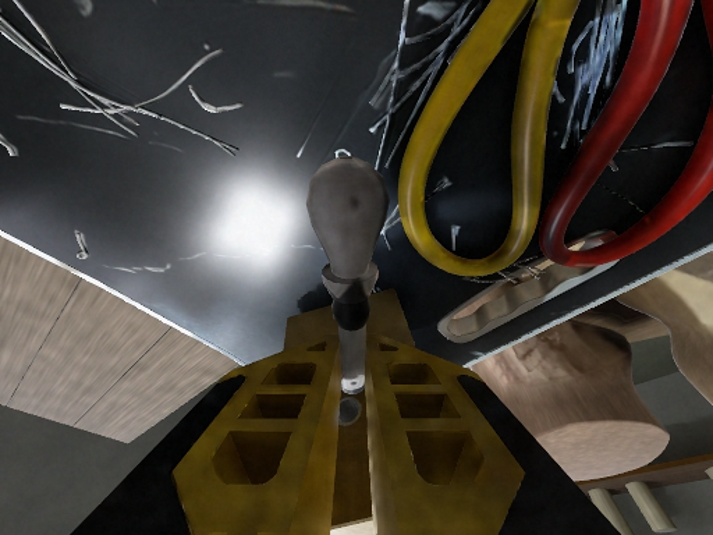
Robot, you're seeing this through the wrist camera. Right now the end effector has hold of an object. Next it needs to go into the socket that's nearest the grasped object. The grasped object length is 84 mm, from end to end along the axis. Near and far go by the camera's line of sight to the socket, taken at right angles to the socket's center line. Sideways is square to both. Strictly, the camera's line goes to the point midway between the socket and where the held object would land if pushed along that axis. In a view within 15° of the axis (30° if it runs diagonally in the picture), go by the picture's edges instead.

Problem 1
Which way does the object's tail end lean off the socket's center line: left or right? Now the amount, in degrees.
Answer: 13° right
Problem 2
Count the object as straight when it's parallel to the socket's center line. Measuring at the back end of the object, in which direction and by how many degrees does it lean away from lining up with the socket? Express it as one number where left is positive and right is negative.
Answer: -13°
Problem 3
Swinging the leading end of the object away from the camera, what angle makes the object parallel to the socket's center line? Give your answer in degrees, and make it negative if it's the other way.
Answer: -7
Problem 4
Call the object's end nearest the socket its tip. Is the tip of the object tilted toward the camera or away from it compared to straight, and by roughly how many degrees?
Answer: Away from the camera, 7°
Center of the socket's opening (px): (347, 410)
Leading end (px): (353, 389)
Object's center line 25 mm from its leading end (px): (353, 348)
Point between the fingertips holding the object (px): (353, 345)
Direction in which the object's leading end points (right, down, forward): [0.00, 0.80, 0.60]
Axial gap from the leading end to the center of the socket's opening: 12 mm
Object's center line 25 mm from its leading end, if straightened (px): (333, 349)
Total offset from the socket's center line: 6 mm
